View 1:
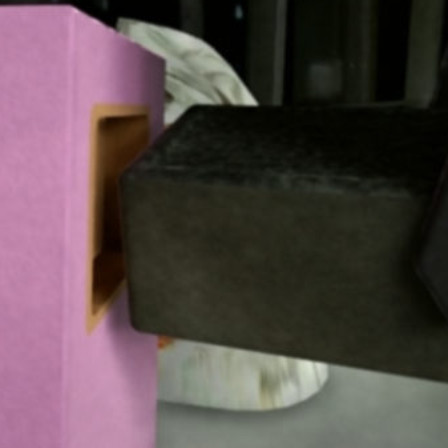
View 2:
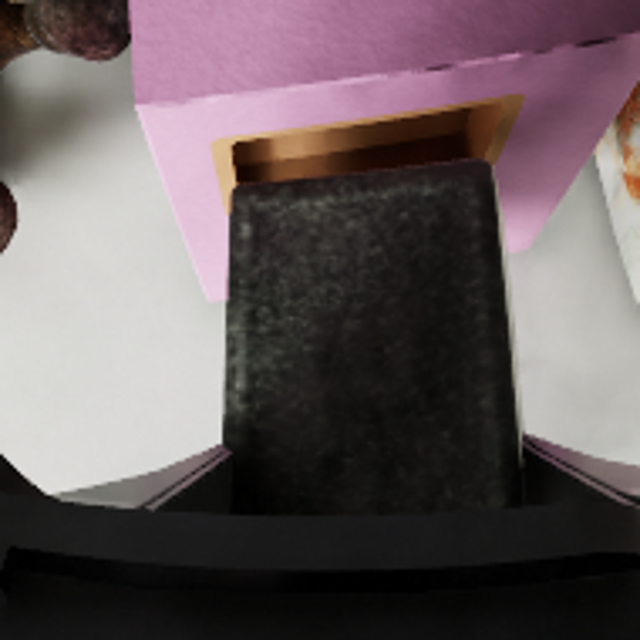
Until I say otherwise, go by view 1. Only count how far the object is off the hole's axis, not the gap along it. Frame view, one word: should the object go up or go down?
up
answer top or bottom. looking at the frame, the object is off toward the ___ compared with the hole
bottom
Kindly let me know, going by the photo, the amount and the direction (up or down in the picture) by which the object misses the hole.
Down, 0.7 mm
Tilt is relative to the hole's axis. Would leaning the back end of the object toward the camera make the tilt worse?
Yes
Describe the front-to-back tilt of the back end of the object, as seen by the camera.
Leaning toward the camera
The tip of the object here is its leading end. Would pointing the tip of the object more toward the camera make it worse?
No
